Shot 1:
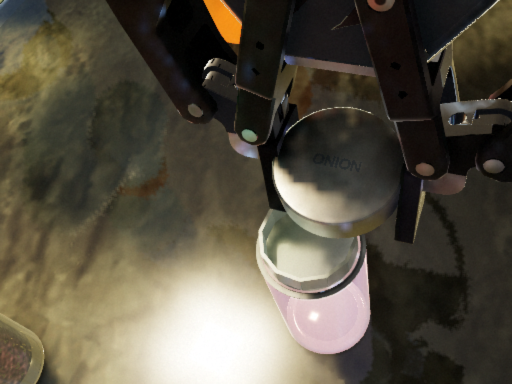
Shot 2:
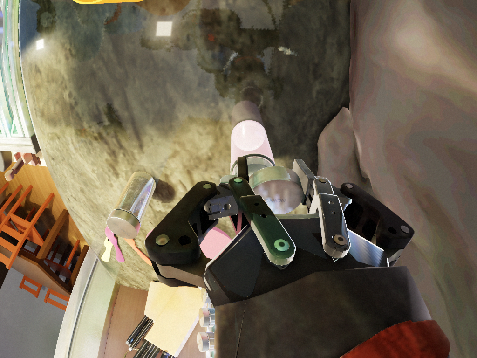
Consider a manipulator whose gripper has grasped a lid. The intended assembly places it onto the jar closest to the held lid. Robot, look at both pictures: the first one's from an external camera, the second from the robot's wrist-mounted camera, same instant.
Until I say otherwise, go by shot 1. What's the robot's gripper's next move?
Swing the lid's back end 2° right and 6° away from the camera, pivoting on its leading end. Move the lid 0.015 m left and 0.007 m towards the camera. Then push it straight on.

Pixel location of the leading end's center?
[340, 179]

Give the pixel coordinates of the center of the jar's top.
[307, 234]

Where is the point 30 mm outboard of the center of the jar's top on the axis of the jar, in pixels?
[296, 194]

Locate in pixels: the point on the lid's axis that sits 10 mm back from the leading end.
[337, 166]

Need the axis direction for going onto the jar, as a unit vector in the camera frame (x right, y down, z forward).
[0.19, 0.51, 0.84]

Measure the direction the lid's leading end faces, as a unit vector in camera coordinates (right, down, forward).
[0.22, 0.41, 0.88]

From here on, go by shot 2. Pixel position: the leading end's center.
[272, 187]

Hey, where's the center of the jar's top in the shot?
[254, 180]

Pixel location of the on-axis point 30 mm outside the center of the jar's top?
[257, 205]

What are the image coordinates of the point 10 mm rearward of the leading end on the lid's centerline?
[274, 197]

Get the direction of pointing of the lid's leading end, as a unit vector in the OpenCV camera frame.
[-0.02, -0.71, 0.70]

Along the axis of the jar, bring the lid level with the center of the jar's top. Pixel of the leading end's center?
[268, 169]

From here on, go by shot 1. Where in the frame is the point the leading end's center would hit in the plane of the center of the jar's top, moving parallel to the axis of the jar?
[344, 211]
